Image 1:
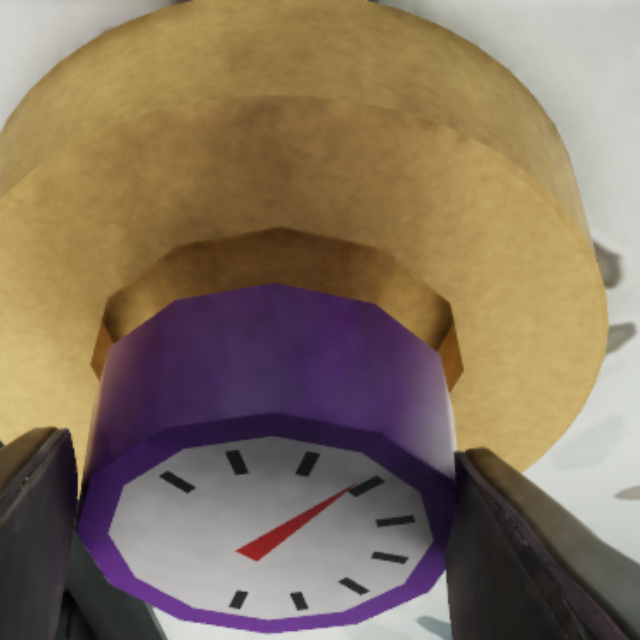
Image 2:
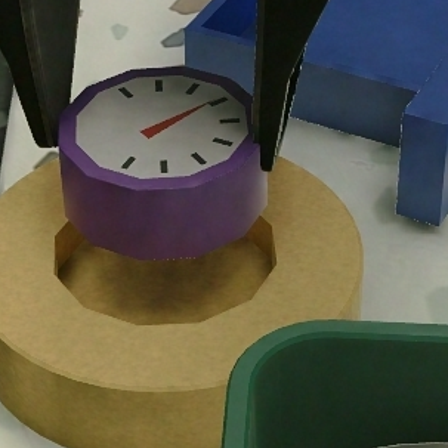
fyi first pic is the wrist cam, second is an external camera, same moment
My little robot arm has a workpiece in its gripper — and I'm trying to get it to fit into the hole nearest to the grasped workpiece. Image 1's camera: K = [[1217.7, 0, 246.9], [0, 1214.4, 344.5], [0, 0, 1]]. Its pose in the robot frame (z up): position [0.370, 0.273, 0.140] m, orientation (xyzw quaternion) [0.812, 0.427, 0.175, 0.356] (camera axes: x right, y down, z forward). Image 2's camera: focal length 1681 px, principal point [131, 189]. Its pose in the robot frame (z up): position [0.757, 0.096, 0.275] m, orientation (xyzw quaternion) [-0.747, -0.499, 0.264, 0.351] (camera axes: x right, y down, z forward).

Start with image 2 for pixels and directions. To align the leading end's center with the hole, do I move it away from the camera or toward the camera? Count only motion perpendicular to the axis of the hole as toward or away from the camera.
toward
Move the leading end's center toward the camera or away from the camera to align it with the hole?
toward
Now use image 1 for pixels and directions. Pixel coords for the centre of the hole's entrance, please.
[276, 367]
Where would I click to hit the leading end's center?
[272, 409]
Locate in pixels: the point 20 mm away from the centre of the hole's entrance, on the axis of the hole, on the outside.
[276, 480]
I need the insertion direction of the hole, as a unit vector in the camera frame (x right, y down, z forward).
[0.02, -0.73, 0.69]
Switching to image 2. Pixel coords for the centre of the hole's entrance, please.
[164, 249]
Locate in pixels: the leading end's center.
[165, 194]
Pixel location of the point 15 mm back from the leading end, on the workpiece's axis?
[162, 142]
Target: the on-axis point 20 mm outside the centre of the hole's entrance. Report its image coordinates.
[161, 181]
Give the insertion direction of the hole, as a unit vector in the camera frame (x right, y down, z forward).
[0.04, 0.79, 0.61]
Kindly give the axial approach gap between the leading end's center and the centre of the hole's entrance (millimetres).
12
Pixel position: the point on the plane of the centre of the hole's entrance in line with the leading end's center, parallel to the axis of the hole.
[166, 235]
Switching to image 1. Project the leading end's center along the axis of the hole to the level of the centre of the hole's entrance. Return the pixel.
[273, 342]
